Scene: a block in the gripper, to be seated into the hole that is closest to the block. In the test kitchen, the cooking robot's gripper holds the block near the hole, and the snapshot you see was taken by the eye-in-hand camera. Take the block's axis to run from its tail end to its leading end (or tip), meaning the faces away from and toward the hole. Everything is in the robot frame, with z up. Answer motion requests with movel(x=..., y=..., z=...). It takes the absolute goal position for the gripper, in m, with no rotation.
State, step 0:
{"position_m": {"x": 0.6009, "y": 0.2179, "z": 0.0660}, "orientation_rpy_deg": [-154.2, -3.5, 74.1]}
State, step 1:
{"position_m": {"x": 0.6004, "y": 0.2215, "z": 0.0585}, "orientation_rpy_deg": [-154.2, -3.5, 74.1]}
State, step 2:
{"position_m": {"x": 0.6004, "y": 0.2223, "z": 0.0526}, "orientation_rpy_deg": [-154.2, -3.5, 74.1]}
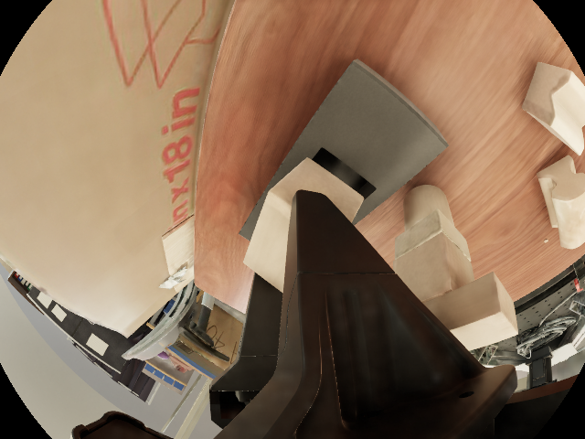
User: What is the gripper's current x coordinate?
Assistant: 0.6004 m
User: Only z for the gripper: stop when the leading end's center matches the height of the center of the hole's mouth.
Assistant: movel(x=0.6004, y=0.2223, z=0.0442)
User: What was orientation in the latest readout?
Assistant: [-154.2, -3.5, 74.1]
